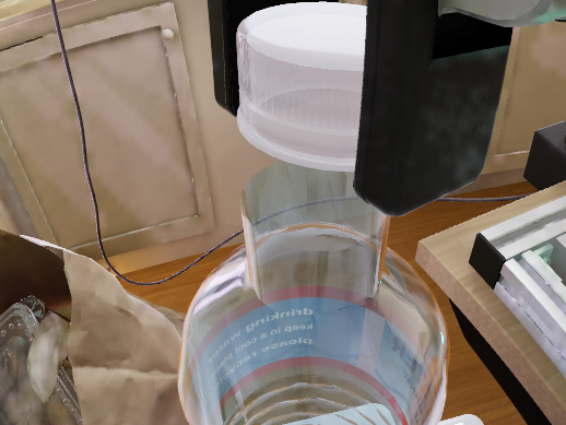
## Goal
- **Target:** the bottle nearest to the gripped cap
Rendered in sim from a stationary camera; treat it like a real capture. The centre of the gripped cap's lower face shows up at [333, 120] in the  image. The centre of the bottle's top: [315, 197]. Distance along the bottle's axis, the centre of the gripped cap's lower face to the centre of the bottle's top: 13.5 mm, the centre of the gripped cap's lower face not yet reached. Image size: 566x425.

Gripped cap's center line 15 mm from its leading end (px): [335, 24]
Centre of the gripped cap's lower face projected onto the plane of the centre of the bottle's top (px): [334, 191]

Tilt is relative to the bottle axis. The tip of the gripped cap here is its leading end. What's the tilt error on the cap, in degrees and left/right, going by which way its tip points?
3° left

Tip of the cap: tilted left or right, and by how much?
Left by 3°

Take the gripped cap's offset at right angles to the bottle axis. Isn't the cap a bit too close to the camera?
No

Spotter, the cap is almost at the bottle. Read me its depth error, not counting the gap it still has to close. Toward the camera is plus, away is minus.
-2 mm

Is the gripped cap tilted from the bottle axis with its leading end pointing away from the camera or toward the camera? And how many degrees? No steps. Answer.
Toward, 5 degrees

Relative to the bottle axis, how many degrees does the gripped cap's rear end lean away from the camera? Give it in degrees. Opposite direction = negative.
5
